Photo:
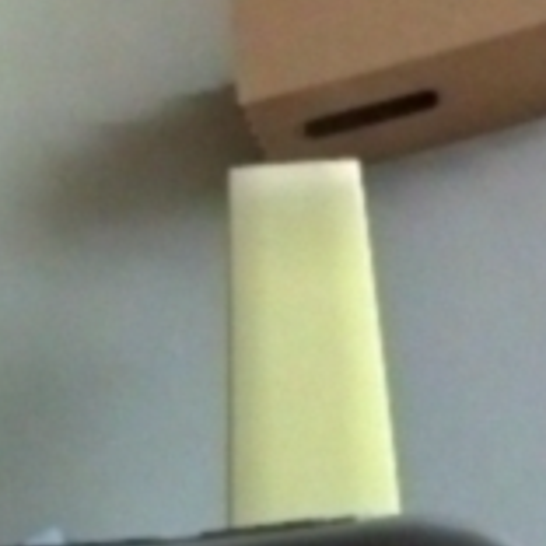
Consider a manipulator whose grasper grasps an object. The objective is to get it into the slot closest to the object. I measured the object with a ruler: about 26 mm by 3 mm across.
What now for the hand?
Swing the object's back end 12 degrees away from the camera, pivoting on its leading end. Roll it 13 degrees counterclockwise, as seen from its back end. Shift the object 18 mm right and 11 mm away from the camera. Then guide it straight in.

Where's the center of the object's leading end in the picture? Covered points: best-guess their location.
[292, 169]

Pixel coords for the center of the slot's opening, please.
[370, 114]

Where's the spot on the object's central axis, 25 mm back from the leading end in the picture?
[298, 259]

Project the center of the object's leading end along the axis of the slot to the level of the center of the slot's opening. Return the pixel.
[283, 96]

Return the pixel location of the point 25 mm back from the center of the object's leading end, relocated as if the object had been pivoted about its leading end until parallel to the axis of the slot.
[305, 275]

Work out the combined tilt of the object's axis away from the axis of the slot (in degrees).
12
